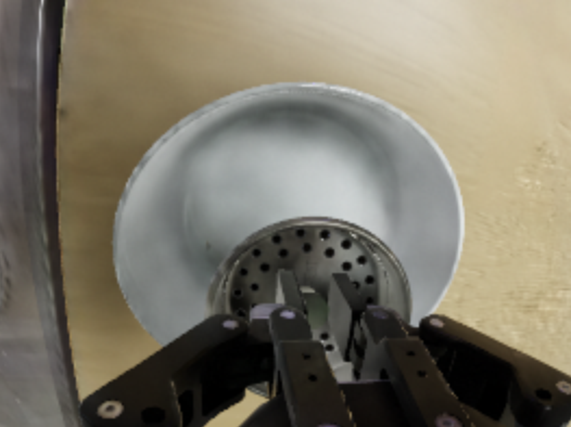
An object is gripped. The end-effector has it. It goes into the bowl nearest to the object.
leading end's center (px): (305, 296)
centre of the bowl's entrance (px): (296, 268)
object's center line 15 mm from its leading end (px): (308, 312)
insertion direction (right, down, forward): [-0.02, -0.52, 0.85]
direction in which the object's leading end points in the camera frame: [0.04, -0.33, 0.94]
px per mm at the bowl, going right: 2.1
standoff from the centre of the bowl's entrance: 25.7 mm
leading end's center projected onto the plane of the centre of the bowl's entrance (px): (297, 263)
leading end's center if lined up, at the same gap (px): (303, 301)
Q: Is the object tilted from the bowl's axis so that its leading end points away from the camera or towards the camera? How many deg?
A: 13 degrees away
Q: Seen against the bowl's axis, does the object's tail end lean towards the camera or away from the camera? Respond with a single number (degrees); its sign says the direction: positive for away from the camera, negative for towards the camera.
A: -13
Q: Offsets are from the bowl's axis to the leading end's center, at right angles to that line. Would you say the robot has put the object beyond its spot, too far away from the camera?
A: No
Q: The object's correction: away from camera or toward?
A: Away from the camera.
